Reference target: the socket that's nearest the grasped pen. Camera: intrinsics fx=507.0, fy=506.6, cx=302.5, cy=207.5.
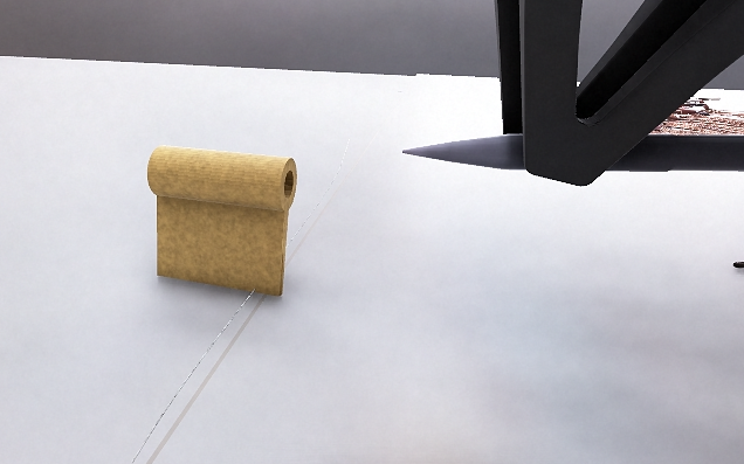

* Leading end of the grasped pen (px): (402, 151)
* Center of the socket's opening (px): (288, 184)
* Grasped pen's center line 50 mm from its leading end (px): (617, 153)
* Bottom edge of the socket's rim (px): (287, 199)
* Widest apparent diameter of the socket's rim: 29 px
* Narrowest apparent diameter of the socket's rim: 9 px
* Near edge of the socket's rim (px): (284, 184)
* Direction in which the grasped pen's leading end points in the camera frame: [-0.97, -0.03, 0.25]
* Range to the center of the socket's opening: 14.5 cm
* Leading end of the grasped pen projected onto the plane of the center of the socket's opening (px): (288, 141)

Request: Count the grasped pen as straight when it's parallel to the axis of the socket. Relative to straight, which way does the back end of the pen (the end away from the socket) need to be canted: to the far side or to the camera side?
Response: Camera side

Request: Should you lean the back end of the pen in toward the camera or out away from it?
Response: toward

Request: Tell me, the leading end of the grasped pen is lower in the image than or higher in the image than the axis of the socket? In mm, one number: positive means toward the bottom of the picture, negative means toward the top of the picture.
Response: -12.0

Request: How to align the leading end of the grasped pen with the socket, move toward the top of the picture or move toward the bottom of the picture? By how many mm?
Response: Down, 12.0 mm

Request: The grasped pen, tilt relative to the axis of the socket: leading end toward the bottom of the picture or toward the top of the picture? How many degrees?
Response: Down, 4.7°

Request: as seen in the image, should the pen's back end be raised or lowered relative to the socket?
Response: it should be lowered.

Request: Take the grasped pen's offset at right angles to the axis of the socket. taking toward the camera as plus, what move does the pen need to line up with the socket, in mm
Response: -4.2 mm

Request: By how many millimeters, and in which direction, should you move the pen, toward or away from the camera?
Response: 4.2 mm away from the camera
